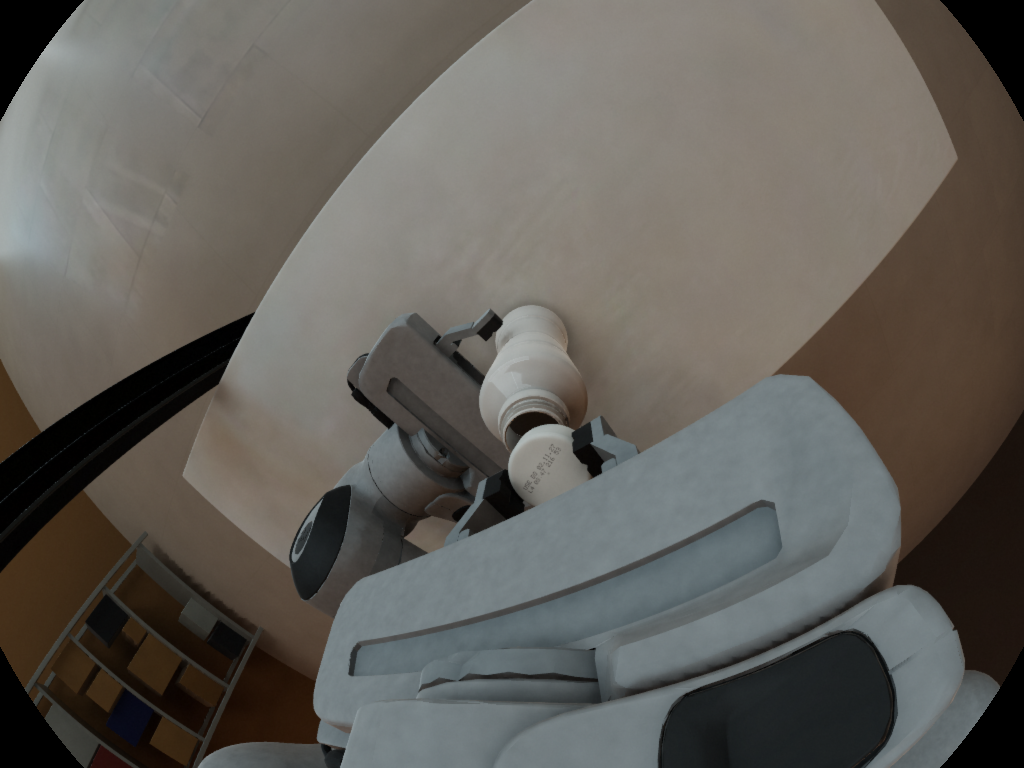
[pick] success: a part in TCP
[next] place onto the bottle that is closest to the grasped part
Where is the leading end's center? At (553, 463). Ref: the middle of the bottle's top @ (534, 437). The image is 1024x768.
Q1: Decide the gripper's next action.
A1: Swing the part's rear end 12° to the right and 12° away from the viewer, pivoting on its leading end. Shift the part 8.8 mm to the left. Then guide it straight on.
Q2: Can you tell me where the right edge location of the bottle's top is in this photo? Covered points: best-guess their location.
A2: (566, 435)
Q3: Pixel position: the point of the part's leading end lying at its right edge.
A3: (595, 463)
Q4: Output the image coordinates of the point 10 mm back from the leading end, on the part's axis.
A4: (550, 471)
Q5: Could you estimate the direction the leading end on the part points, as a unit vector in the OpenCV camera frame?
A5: [0.26, -0.20, 0.94]
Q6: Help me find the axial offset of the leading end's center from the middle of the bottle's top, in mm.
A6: 24.8
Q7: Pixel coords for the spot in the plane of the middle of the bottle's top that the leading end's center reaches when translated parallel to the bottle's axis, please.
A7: (551, 435)
